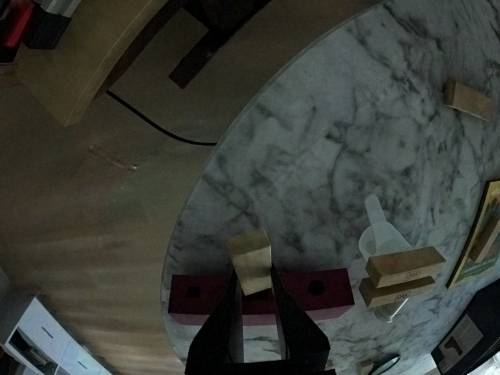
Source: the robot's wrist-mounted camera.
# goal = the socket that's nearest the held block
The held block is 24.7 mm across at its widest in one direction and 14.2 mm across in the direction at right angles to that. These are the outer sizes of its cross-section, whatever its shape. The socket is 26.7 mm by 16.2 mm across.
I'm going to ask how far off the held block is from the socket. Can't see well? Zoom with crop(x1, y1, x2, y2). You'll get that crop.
crop(190, 200, 300, 310)
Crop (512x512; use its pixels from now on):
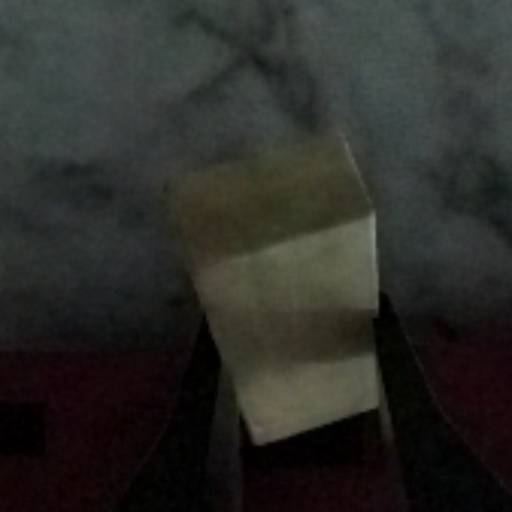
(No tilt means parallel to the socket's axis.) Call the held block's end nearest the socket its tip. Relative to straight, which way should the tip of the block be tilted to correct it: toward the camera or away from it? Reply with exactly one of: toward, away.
toward
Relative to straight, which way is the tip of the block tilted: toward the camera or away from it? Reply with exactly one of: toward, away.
away
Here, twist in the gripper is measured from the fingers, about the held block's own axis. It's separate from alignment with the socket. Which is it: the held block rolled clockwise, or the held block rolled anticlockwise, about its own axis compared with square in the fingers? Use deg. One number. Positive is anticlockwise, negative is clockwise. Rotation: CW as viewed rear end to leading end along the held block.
+14
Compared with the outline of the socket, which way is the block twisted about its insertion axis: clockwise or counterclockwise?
It's twisted counterclockwise.
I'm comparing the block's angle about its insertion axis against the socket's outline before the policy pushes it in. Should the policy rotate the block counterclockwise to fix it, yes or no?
No.
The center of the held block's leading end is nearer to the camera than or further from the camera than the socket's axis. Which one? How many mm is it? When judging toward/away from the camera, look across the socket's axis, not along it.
further, 1.9 mm
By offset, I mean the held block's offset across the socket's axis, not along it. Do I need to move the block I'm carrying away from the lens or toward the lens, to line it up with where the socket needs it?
I need to move it toward the lens.
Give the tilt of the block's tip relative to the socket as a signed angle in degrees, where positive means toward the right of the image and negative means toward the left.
+5°
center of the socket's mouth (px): (305, 428)
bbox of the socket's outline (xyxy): [236, 387, 377, 468]
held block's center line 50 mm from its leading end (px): (283, 280)
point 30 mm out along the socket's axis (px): (310, 371)
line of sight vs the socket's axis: 19 degrees
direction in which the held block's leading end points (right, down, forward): [0.09, 0.67, 0.73]
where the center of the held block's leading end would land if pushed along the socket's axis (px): (305, 419)
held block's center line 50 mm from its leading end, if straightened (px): (316, 273)
